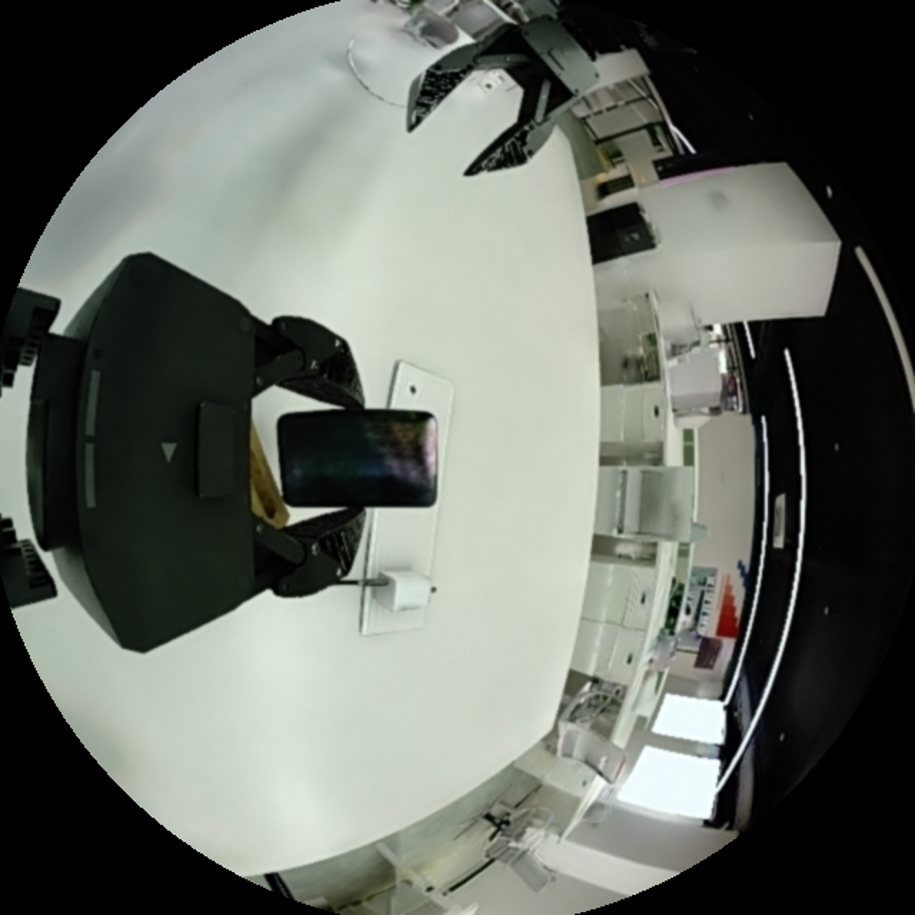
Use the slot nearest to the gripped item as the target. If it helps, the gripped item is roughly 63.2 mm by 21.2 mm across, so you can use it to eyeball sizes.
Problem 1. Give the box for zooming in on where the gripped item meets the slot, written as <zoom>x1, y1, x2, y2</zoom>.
<zoom>170, 310, 460, 600</zoom>
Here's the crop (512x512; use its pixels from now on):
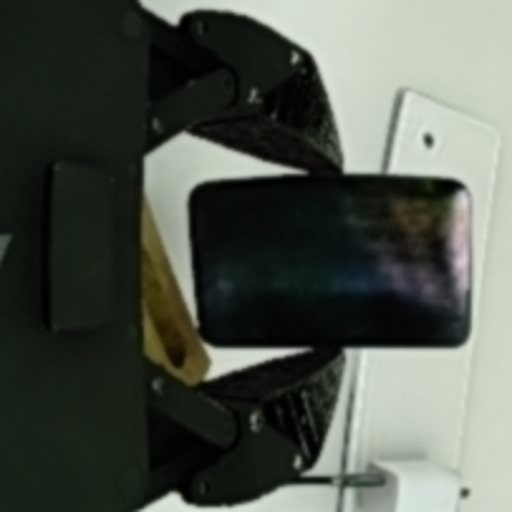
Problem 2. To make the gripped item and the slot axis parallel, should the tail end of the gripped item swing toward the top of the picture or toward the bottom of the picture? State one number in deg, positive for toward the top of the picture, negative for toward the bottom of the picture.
+19
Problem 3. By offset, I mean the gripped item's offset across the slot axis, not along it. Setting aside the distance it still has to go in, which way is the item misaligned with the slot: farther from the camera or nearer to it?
Farther
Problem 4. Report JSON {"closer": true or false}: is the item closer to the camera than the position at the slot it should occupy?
{"closer": false}
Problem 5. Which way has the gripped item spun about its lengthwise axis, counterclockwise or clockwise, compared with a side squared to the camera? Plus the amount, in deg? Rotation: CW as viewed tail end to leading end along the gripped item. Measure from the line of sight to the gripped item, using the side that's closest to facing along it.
10 degrees counterclockwise
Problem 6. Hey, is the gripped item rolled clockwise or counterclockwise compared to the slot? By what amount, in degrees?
1 degree clockwise
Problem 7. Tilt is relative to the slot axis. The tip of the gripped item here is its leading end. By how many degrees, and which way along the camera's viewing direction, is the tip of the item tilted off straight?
12° away from the camera
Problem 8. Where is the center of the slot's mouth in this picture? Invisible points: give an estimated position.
(146, 277)
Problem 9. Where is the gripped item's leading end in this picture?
(194, 262)
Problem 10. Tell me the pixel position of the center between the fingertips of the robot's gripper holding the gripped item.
(338, 261)
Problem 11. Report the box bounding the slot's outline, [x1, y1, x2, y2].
[108, 186, 185, 368]
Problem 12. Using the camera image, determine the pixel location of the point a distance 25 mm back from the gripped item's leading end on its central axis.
(255, 262)
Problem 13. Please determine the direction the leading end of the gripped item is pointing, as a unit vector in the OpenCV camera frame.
[-0.99, 0.00, -0.13]
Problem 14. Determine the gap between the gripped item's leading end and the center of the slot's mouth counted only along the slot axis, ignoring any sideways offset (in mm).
15.3
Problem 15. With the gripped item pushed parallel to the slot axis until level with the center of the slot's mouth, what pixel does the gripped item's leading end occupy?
(159, 276)
